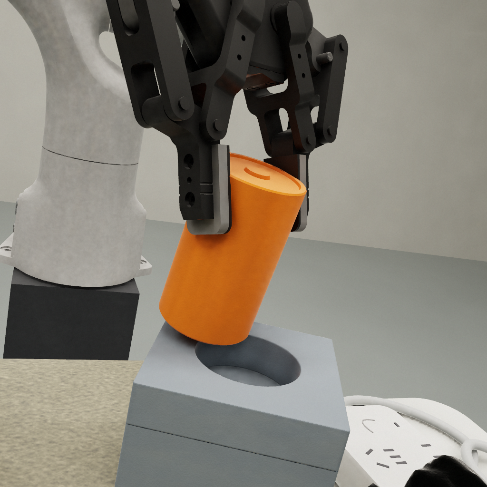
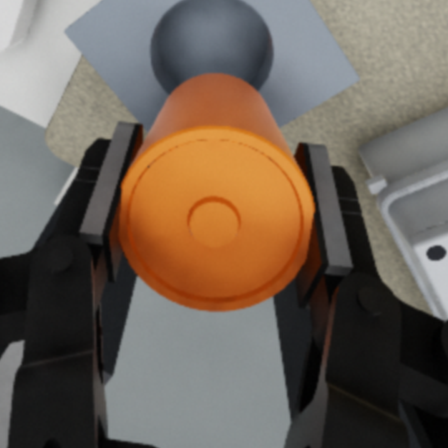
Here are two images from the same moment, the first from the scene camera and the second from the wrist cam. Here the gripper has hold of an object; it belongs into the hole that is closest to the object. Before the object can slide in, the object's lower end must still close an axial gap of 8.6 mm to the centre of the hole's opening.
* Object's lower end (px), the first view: (204,317)
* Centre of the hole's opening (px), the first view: (248,357)
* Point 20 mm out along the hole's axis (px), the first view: (257,319)
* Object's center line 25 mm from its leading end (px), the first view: (219,275)
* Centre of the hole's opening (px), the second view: (210,55)
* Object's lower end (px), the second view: (215,128)
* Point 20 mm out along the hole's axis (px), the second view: (209,69)
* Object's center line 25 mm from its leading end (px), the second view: (214,147)
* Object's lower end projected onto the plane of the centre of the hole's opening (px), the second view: (215,119)
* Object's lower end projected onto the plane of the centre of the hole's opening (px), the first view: (201,332)
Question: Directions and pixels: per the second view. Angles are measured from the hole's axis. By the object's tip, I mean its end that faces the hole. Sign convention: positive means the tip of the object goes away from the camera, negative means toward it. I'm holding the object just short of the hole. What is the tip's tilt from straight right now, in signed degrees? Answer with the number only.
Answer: 10
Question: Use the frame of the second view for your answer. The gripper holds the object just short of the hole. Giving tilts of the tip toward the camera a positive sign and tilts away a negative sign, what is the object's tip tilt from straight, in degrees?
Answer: -10°
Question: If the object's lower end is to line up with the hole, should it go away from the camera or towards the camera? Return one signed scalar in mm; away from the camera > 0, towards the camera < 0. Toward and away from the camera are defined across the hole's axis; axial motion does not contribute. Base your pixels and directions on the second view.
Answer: -30.1
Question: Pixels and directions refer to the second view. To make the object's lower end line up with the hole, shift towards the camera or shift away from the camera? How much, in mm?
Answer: 30.1 mm towards
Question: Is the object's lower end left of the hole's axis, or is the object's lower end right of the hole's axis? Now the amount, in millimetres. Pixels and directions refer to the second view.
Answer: 3.2 mm right
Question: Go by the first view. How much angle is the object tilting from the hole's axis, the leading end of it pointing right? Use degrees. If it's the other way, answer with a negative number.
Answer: -8
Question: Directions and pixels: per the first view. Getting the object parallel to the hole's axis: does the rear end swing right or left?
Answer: Left
